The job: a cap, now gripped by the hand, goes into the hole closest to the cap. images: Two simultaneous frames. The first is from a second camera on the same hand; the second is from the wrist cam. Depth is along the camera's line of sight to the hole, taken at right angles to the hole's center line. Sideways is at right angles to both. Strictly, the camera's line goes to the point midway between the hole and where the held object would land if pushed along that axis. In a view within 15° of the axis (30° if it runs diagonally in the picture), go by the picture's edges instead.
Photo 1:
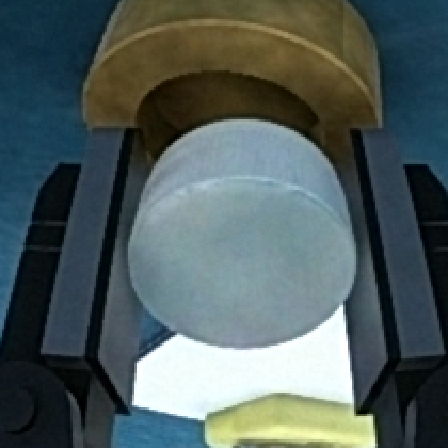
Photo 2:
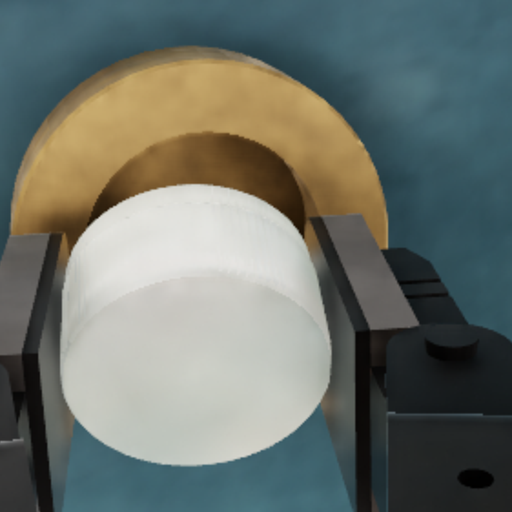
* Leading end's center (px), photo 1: (243, 206)
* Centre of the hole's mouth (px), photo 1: (228, 138)
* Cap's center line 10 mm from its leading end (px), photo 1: (242, 246)
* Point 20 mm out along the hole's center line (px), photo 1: (212, 242)
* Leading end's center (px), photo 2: (189, 281)
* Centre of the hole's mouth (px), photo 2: (205, 250)
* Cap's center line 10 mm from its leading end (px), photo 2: (194, 338)
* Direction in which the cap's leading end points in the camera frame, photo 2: [-0.09, -0.61, 0.79]
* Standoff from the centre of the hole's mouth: 13.1 mm
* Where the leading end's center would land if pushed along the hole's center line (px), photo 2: (175, 253)
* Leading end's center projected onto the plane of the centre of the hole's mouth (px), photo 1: (252, 140)

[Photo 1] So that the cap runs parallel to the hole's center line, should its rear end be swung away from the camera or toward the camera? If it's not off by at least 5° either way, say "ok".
Away

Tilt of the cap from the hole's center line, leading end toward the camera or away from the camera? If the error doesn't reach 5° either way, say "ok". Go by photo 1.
Away

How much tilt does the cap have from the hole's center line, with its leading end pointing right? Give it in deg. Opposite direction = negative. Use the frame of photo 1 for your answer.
-3

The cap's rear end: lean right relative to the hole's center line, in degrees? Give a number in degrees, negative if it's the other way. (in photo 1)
3
